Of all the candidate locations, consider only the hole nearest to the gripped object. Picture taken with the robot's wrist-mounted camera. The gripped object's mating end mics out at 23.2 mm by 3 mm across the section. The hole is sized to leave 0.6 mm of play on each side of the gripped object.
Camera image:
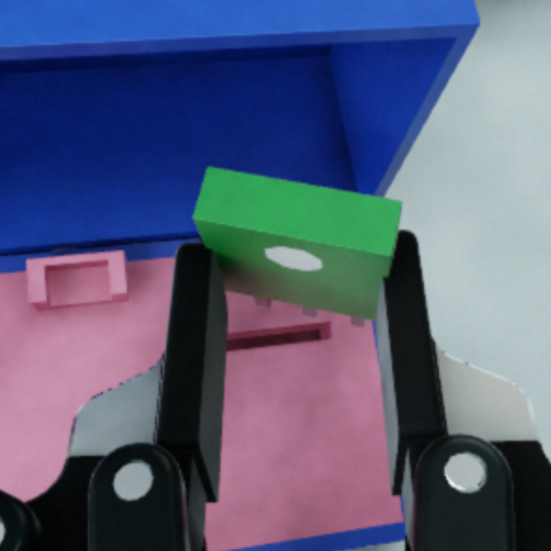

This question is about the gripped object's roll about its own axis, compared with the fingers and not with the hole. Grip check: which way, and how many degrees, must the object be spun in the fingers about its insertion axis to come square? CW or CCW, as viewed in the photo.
CCW 14.5°

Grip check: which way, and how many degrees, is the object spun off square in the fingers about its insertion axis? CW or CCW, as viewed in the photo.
CW 14.5°
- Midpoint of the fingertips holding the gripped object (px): (297, 266)

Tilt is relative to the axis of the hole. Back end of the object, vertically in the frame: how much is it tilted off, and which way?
7.9°, up
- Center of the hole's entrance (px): (278, 336)
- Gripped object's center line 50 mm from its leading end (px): (298, 220)
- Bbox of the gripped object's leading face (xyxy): [261, 300, 363, 329]
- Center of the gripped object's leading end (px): (312, 314)
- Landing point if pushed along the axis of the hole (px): (301, 323)

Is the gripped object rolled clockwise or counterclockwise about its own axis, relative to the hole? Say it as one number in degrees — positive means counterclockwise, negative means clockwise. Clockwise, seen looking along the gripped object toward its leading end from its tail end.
-21.4

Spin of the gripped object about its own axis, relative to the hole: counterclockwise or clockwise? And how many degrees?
Clockwise, 21.4°
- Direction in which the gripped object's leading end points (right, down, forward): [0.08, 0.35, 0.93]
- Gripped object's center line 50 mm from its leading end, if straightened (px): (375, 264)

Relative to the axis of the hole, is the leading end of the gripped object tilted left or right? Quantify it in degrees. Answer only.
Right, 13.2°

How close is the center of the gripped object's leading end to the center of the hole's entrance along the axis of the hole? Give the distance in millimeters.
Hard to tell when looking along the axis: probably 10 to 29 mm. A look from the side would help.

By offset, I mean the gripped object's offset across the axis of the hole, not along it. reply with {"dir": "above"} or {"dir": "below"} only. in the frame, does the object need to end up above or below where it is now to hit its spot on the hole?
{"dir": "below"}

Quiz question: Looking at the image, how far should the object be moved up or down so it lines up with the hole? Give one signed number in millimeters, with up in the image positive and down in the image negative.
-3.0 mm
